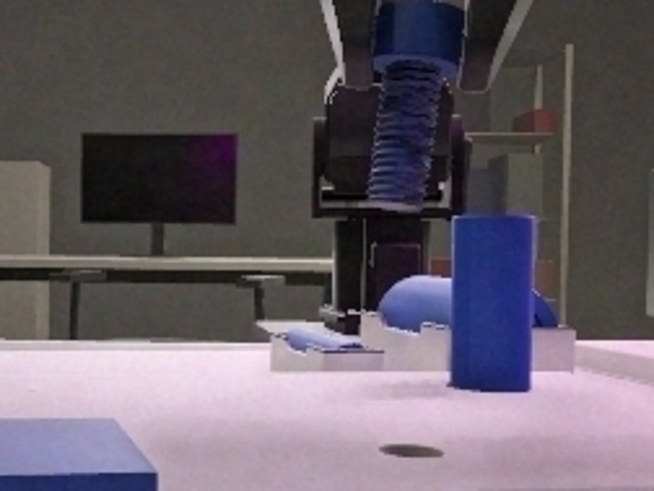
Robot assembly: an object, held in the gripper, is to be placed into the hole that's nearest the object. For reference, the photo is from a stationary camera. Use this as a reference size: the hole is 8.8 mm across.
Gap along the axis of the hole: 35.2 mm
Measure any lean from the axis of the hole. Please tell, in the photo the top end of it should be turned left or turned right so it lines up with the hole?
left
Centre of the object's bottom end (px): (394, 206)
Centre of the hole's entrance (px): (411, 450)
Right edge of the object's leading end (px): (425, 210)
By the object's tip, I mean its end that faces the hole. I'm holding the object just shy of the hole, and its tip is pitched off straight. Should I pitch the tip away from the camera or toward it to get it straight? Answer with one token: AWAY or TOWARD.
AWAY
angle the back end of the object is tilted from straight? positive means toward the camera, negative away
-6°
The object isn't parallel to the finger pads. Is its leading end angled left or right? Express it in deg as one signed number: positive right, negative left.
-3
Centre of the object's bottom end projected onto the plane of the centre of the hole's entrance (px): (390, 451)
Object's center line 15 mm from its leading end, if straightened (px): (396, 101)
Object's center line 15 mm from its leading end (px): (410, 103)
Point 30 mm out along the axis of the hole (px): (415, 242)
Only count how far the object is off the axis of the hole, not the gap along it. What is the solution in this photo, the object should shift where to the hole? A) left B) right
B
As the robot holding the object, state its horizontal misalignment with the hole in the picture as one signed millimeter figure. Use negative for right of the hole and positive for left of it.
+2.9 mm
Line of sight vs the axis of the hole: 78°
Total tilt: 9°
